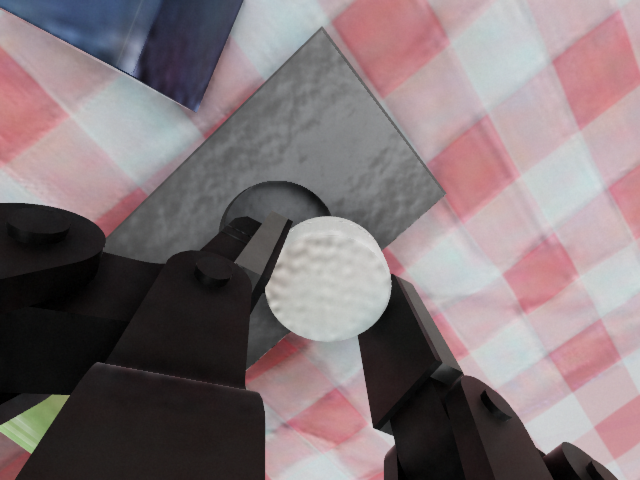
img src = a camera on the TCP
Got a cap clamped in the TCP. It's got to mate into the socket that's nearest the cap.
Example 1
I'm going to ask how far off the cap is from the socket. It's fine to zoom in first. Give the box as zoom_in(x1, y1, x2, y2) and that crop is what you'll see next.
zoom_in(150, 110, 450, 410)
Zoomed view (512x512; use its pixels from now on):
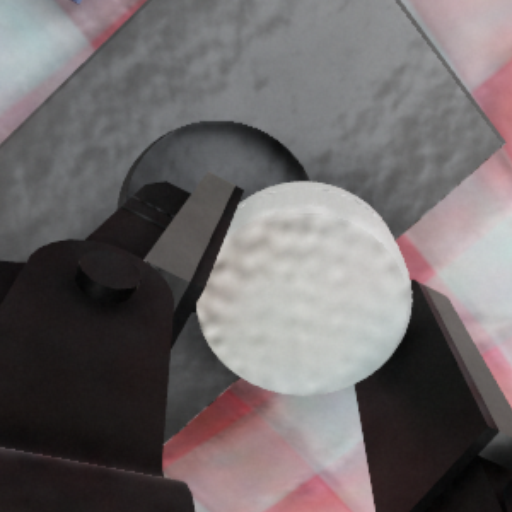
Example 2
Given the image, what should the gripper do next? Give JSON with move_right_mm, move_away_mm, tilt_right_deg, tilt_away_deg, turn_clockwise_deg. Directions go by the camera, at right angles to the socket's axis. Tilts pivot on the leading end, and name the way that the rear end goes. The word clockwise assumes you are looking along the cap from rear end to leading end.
{"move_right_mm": -14.1, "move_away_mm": -10.0, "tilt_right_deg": 8, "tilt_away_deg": -6, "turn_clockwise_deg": 0}
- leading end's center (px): (302, 273)
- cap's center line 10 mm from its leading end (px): (303, 299)
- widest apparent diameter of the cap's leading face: 191 px
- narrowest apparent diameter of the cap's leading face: 172 px
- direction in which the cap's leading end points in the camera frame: [0.01, -0.34, 0.94]
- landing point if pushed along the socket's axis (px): (296, 256)
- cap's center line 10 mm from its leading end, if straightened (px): (310, 293)
